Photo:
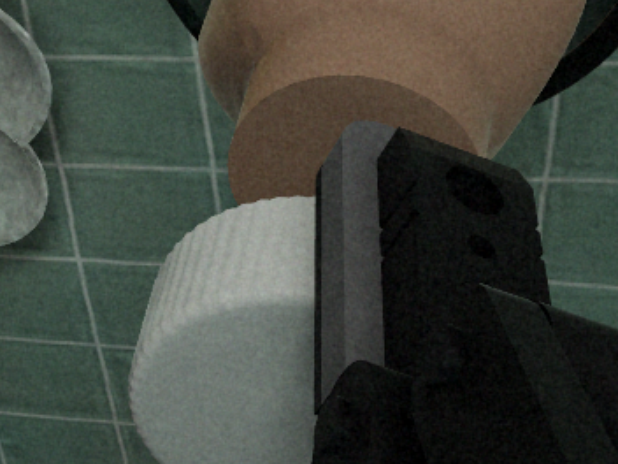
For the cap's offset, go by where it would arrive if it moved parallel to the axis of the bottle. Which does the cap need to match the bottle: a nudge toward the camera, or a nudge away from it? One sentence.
It needs a nudge away from the camera.
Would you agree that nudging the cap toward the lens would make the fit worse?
Yes
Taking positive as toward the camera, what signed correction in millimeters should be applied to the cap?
-2.1 mm
